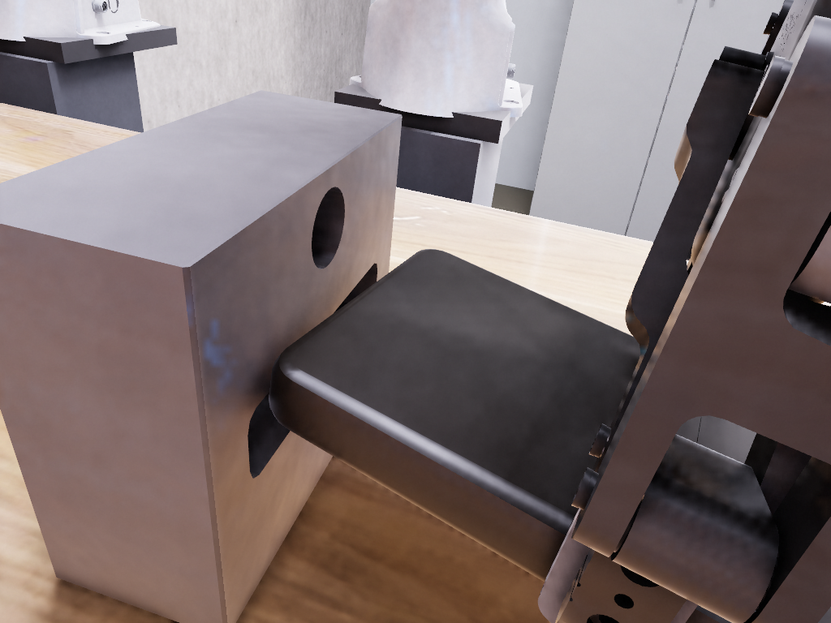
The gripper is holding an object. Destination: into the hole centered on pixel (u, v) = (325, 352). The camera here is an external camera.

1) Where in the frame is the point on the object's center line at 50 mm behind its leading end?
(515, 394)
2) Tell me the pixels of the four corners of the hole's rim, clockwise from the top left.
(378, 258), (374, 311), (250, 486), (246, 419)
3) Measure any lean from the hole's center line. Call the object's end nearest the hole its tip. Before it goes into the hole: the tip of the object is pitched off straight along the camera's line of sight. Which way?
Away from the lens
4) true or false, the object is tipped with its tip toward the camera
false
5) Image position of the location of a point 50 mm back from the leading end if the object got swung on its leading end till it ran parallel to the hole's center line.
(530, 354)
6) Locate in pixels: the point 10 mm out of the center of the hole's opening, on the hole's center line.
(357, 360)
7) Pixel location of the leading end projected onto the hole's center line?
(349, 358)
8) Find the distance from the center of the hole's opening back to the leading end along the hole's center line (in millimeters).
7.4 mm
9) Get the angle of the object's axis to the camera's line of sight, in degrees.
68°
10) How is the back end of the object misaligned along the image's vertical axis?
Tilted down
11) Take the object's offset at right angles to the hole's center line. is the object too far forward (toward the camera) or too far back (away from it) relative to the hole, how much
too far forward, 7.1 mm
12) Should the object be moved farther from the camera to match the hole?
Yes
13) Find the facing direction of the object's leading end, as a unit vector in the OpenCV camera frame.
[-0.86, -0.42, 0.28]
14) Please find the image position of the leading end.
(354, 312)
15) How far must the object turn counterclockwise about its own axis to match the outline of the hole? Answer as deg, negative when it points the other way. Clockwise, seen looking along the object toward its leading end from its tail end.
0
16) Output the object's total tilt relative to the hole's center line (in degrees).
14°
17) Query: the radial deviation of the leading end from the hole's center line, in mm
15.0 mm
